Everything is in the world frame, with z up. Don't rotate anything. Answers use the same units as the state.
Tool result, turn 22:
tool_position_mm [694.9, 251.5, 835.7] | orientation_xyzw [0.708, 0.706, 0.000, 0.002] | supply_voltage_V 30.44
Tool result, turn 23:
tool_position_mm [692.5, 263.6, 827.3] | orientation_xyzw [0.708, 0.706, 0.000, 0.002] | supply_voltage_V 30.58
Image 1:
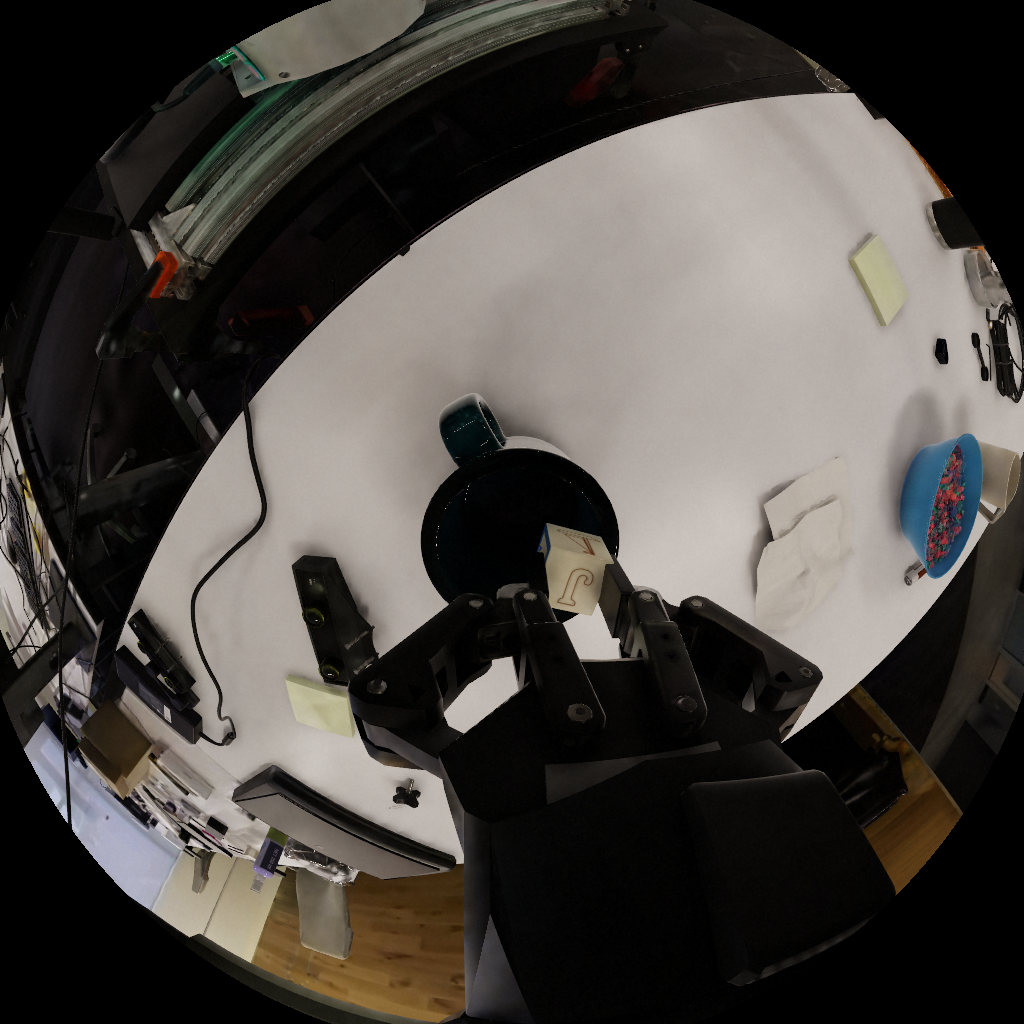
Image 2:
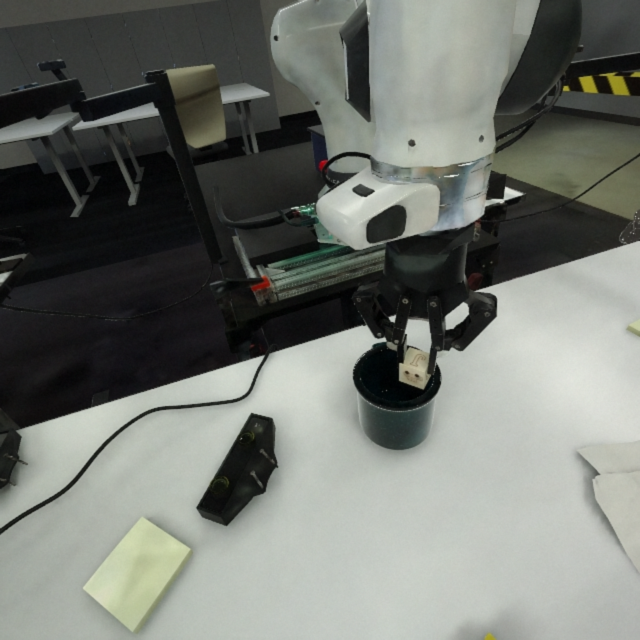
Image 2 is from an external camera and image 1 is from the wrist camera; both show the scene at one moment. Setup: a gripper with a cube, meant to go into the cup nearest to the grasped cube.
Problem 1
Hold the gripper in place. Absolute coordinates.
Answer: [692.5, 263.6, 827.3]
